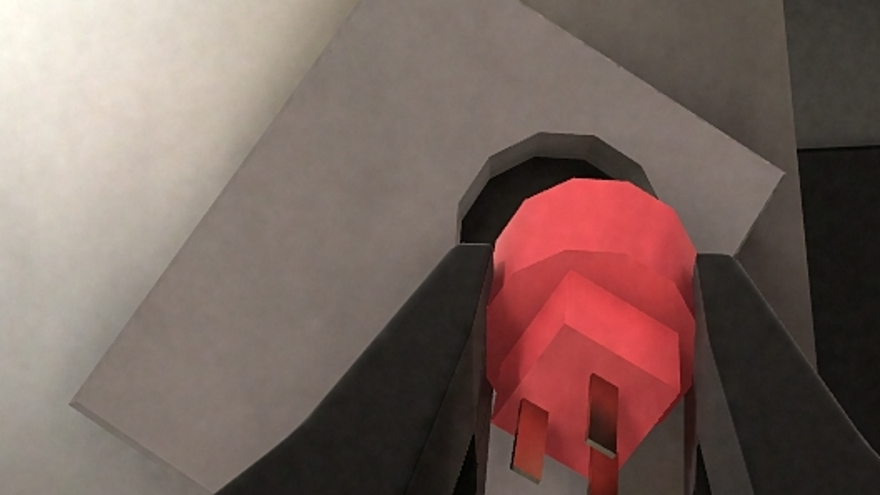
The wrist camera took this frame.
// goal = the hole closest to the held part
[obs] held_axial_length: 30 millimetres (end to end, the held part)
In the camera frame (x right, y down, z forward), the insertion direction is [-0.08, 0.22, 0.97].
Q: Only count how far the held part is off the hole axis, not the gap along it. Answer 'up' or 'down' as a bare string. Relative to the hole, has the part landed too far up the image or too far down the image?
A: down

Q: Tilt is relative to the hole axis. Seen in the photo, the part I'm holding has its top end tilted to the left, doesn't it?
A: Yes

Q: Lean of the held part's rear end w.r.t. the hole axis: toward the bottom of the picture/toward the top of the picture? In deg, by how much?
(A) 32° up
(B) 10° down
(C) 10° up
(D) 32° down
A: D

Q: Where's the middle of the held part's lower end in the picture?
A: [595, 265]

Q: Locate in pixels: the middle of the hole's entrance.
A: [561, 237]

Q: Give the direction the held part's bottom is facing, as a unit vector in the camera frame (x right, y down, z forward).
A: [0.02, -0.33, 0.95]

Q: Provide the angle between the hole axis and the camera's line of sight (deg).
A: 6°

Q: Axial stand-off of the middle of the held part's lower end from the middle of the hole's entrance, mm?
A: Can't tell exactly when looking along the axis: about 18 to 34 mm. A look from the side would settle it.

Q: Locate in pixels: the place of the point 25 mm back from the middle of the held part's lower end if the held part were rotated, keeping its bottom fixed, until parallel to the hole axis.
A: [621, 239]

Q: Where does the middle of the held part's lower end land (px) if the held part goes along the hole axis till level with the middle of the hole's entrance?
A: [579, 282]
